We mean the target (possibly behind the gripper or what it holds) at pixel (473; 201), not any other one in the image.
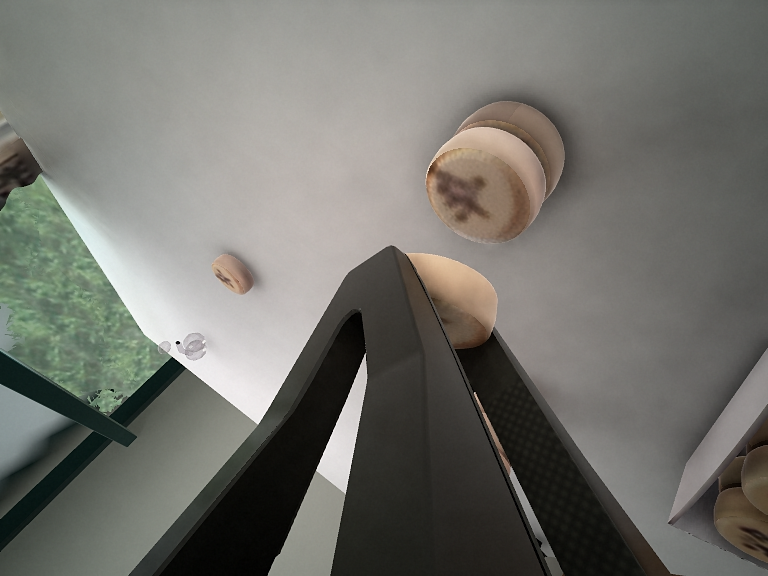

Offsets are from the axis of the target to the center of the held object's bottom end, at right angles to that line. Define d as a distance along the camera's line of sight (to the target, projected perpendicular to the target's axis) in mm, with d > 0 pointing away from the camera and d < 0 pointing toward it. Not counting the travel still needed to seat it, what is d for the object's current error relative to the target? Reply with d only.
7
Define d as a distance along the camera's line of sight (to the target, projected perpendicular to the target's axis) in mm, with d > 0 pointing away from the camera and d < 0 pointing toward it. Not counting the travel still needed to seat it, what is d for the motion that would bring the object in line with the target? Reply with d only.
-7
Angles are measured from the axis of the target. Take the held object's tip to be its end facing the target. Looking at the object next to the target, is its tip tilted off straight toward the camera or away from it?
Its tip is tilted off toward the camera.
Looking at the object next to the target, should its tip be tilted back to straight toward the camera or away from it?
Its tip should be tilted back away from the camera.
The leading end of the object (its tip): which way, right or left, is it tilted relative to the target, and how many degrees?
Left, 17°
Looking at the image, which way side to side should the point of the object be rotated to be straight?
Right
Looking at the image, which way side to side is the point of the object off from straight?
Left
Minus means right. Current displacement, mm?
-4 mm
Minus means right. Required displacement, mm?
4 mm
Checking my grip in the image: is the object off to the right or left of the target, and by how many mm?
Right, 4 mm
